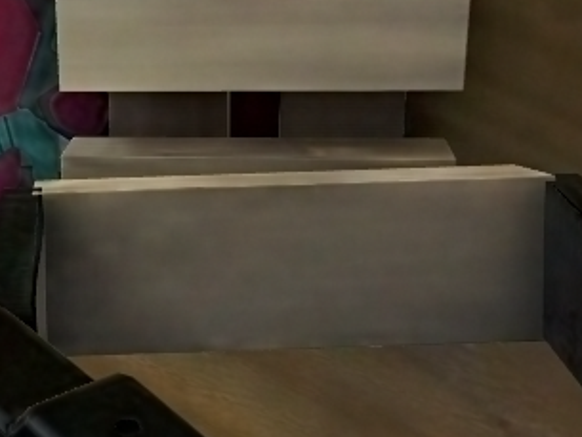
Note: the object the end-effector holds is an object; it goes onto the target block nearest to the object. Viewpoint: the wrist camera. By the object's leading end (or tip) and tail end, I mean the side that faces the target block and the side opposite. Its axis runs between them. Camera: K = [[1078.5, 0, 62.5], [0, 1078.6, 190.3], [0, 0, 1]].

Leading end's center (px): (275, 249)
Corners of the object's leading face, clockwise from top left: (34, 180), (515, 164), (512, 316), (40, 332)
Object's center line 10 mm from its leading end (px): (287, 261)
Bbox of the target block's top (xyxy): [58, 154, 458, 282]
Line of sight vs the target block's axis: 20 degrees
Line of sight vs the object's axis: 15 degrees
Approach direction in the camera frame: [0.18, -0.31, 0.93]
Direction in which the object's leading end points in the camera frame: [0.01, -0.13, 0.99]
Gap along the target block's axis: 40.1 mm
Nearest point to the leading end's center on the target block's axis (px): (246, 300)
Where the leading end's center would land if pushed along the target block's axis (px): (274, 173)
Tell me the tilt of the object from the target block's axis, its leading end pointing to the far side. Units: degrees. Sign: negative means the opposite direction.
11
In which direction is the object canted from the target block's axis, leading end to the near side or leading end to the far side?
Far side
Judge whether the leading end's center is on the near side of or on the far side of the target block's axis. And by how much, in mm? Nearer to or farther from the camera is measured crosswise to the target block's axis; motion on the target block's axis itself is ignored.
9.1 mm to the near side
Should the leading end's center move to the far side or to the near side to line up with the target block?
Far side
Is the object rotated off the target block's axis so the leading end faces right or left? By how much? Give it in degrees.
10 degrees left
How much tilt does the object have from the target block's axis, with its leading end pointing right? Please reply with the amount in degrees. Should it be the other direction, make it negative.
-10
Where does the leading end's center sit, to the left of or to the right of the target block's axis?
Right
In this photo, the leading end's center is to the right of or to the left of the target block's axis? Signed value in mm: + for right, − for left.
4.2
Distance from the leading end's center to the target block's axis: 10.0 mm
